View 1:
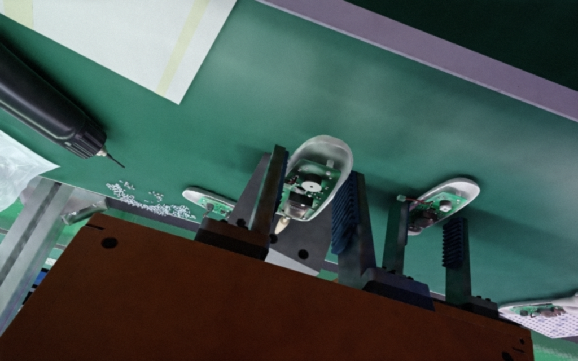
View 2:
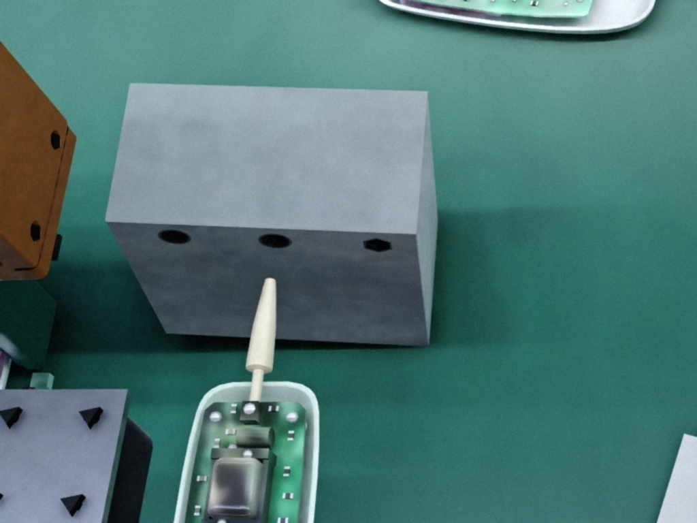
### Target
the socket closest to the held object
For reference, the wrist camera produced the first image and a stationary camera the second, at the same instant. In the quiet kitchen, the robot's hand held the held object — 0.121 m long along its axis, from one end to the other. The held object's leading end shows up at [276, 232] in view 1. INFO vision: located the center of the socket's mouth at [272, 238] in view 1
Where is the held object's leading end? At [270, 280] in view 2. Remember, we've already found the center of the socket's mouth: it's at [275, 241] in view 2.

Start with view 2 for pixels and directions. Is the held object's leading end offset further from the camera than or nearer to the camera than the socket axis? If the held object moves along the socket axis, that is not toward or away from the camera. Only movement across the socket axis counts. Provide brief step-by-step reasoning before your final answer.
View 2: leading end at [270, 280], socket at [275, 241]
View 1: leading end at [276, 232], socket at [272, 238]
Let g be the gap along the axis, d the offset away from view 2's camera, and s the offset to the right in view 2
s ≈ 0.1 mm
In view 2 it looks 10.1 mm out along the axis: 0.9 g + 0.43 d = 10.1
In view 1 it looks 5.7 mm out along the axis: 0.38 g + 0.93 d + 0.05 s = 5.7
Solving: g = 10.3 mm, d = 1.9 mm
Answer: further
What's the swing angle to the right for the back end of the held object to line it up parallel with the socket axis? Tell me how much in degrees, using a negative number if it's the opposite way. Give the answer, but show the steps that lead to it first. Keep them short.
Leading end at [270, 280]
50 mm back along its center line: [246, 467]
If it were straight, that would be at [247, 467]
The difference has a component of 1.0 px to the left
At about 4.13 px/mm, that's 1.0 / 4.13 = 0.2 mm
Its back end leans asin(0.2 / 50) = 0° that way
Answer: 0
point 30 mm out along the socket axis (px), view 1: [281, 225]
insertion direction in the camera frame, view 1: [-0.25, 0.45, 0.86]
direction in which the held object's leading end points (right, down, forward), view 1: [-0.25, 0.45, 0.86]
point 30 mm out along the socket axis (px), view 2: [261, 348]
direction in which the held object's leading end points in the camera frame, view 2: [0.10, -0.90, 0.42]
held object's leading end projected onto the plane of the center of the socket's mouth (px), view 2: [275, 244]
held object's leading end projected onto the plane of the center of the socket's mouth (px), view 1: [273, 236]
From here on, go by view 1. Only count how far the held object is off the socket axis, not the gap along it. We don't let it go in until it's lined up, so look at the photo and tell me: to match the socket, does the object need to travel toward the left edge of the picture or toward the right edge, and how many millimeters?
Toward the left edge, 1.0 mm
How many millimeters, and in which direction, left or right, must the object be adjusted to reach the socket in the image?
1.0 mm, left
